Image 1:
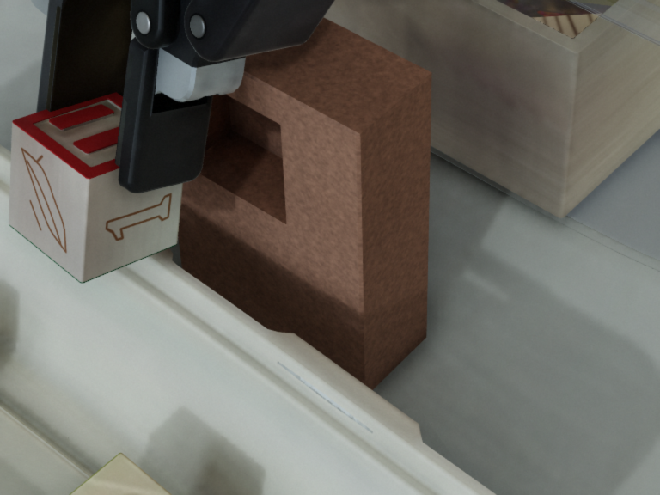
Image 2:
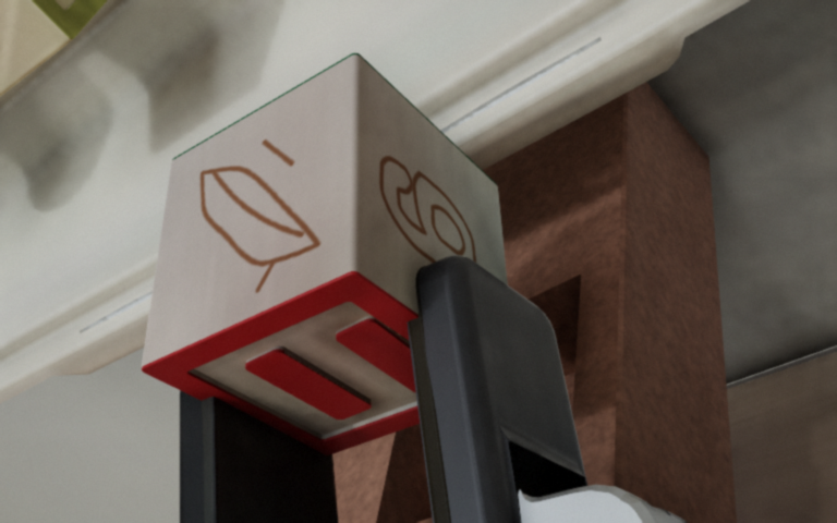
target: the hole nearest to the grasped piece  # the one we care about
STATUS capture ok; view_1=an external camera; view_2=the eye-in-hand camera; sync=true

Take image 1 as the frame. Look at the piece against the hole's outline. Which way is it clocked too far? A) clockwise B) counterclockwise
B
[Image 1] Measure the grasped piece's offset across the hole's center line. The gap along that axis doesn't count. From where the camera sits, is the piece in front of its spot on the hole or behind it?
behind
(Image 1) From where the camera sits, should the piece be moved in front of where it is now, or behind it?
in front
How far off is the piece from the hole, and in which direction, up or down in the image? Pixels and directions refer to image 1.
9.7 mm up
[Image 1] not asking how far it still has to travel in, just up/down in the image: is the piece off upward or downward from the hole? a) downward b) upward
b
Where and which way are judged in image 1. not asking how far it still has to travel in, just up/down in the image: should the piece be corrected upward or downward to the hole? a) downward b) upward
a
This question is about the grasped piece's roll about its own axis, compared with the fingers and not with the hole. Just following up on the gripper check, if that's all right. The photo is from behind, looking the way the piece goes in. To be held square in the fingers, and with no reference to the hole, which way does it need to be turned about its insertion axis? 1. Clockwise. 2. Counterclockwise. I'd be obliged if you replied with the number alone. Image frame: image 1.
2
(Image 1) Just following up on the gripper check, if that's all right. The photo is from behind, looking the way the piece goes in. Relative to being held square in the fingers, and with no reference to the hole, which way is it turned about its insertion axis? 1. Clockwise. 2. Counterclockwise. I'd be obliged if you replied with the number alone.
1
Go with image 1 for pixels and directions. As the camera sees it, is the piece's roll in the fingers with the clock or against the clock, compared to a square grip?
with the clock
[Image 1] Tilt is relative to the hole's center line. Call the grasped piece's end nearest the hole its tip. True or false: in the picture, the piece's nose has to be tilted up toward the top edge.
True
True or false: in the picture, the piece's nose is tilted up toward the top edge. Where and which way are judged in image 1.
False
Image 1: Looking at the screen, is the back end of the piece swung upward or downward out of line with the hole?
upward
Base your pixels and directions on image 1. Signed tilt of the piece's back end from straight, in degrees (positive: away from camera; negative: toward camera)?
-7°
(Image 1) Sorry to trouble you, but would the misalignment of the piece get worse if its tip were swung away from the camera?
Yes
